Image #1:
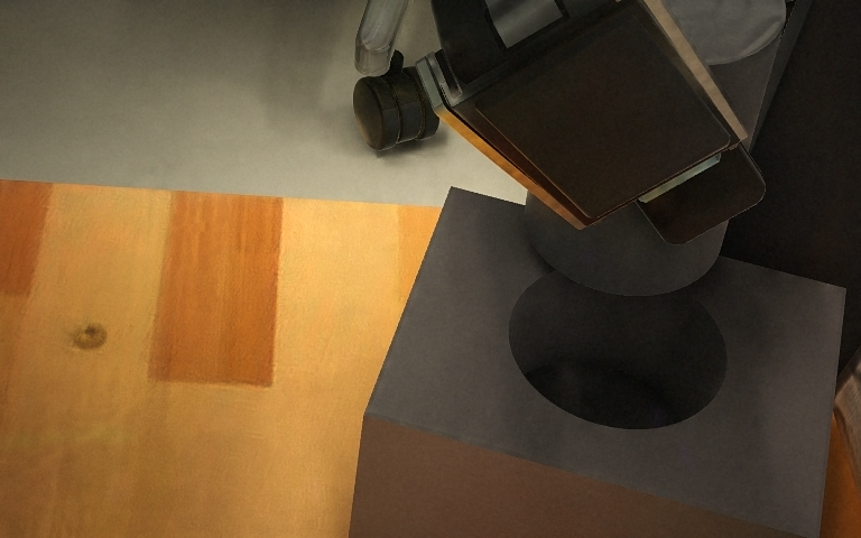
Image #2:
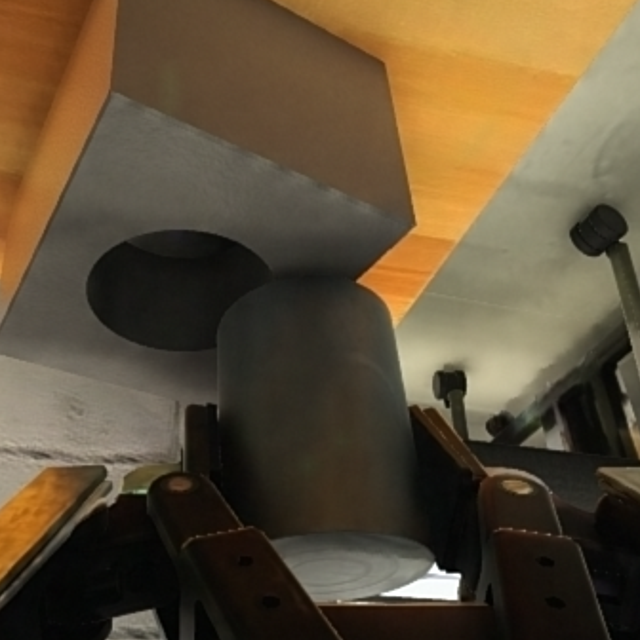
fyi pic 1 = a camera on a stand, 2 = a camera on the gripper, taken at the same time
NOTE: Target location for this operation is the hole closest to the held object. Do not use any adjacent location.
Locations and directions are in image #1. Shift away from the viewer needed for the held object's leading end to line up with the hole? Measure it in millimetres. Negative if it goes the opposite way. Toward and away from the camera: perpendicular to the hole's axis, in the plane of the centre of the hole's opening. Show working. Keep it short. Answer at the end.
Image #1: leading end at (622, 224), hole at (618, 342)
Image #2: leading end at (303, 333), hole at (182, 297)
Let g be the gap along the axis, d the offset away from image #1's camera, and s the offset to the right in image #1
s ≈ -5.6 mm
In image #1 it looks 24.7 mm out along the axis: 0.69 g + 0.73 d + 0.01 s = 24.7
In image #2 it looks 30.1 mm across the axis (right is positive): 0.89 d - 0.45 s = 30.1
Solving: g = 3.1 mm, d = 31.0 mm
Answer: -31.0

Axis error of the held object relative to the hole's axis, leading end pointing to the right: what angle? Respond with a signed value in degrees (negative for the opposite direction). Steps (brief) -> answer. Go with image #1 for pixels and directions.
Leading end at (622, 224)
50 mm back along its center line: (663, 40)
If it were straight, that would be at (672, 40)
The difference has a component of 8.9 px to the left
At about 5.2 px/mm, that's 8.9 / 5.2 = 1.7 mm
Its rear end leans asin(1.7 / 50) = 2° that way, so its leading end points to the right
Answer: 2
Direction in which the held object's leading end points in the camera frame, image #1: [-0.07, 0.69, 0.72]
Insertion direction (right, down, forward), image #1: [-0.11, 0.69, 0.71]
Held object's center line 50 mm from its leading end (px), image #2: (321, 520)
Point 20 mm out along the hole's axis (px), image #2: (181, 368)
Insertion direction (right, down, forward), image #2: [-0.01, -0.88, 0.48]
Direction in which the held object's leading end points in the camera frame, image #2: [-0.01, -0.86, 0.51]
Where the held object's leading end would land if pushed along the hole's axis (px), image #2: (302, 322)
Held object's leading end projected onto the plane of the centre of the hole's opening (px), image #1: (619, 235)

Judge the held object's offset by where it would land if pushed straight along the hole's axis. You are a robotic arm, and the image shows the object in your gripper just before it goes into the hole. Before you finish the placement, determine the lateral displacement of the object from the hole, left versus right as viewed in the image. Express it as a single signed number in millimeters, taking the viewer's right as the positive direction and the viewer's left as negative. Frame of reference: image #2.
+29.0 mm

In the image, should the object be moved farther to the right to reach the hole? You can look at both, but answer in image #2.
No
